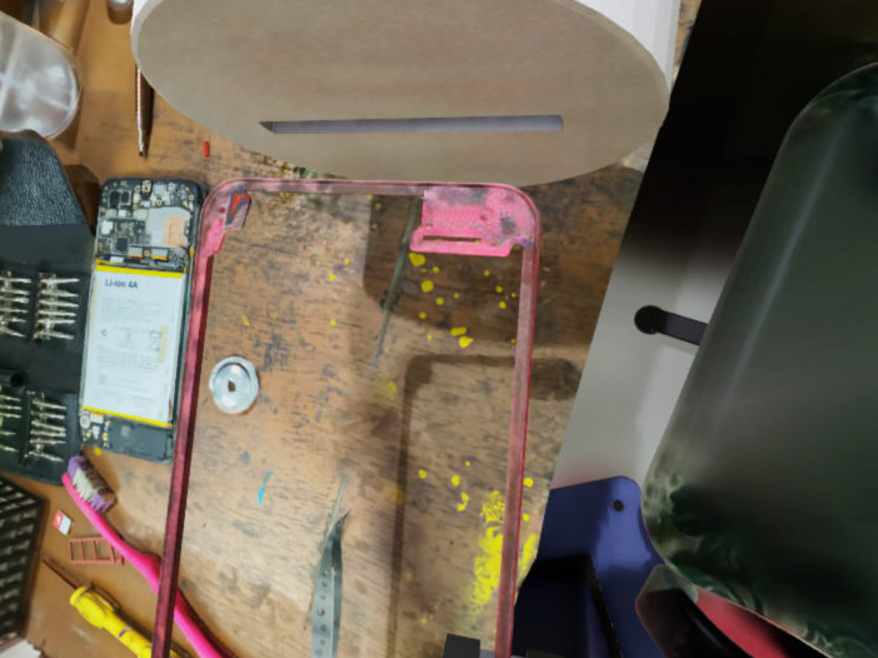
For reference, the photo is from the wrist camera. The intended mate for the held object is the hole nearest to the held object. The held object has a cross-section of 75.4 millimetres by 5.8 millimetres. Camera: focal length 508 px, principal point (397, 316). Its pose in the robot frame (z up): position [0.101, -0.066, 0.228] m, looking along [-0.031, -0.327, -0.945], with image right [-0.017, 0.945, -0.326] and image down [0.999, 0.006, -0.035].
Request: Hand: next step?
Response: Swing the held object's rear end 3.8 degrees to the far side, pivoting on its leading end. Turn it 8.0 degrees counterclockwise, as seen from its rear end. Move the held object 6.3 mm right and 15.9 mm to the far side. Then slide it straight in.

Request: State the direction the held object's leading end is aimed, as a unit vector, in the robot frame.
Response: [-1.00, 0.06, -0.05]

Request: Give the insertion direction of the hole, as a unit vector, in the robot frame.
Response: [-1.00, 0.10, 0.00]

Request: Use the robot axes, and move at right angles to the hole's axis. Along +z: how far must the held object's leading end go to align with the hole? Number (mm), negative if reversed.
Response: -17.1
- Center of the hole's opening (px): (399, 125)
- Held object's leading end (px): (365, 182)
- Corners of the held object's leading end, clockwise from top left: (220, 174), (522, 181), (520, 190), (232, 183)
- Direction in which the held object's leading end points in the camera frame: [0.09, -0.99, 0.06]

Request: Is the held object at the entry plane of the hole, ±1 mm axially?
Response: No
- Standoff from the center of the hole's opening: 19.2 mm
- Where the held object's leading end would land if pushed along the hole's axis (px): (375, 95)
